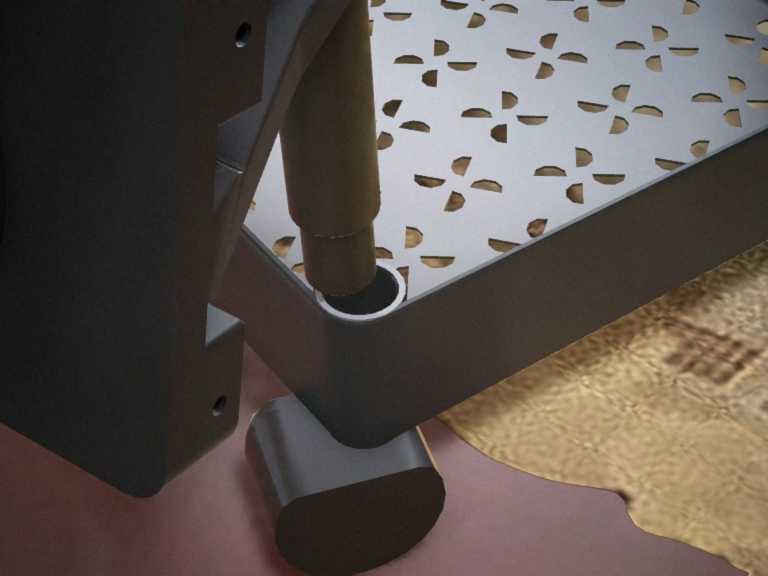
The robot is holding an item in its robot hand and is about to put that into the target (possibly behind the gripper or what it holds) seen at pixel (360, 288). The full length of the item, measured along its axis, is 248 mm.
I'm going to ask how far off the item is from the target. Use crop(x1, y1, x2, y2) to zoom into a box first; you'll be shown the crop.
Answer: crop(240, 90, 500, 350)
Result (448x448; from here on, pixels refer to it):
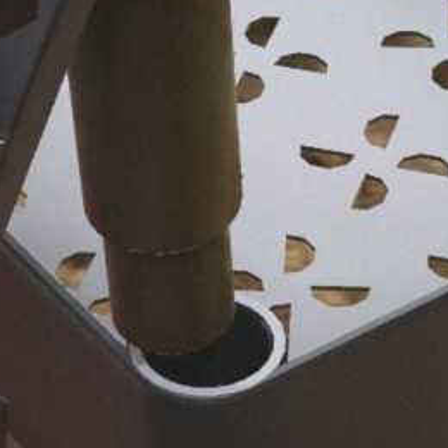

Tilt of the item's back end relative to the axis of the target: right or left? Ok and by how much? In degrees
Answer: 2° left

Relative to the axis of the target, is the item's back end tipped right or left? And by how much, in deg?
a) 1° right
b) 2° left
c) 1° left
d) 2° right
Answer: b

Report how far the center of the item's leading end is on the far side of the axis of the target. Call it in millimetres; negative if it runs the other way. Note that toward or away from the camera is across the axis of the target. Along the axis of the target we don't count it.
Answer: 1.4

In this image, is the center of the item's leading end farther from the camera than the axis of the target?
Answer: yes

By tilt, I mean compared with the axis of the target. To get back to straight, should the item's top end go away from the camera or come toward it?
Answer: Away

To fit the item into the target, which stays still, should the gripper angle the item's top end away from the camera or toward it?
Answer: Angle the top end 4 degrees away from the camera.

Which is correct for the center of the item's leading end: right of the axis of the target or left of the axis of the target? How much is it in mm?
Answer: 3.6 mm left
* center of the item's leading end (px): (173, 312)
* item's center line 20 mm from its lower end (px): (161, 179)
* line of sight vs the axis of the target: 48°
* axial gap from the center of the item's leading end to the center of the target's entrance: 3.2 mm
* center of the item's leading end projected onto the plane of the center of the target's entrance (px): (174, 334)
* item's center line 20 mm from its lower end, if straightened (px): (167, 169)
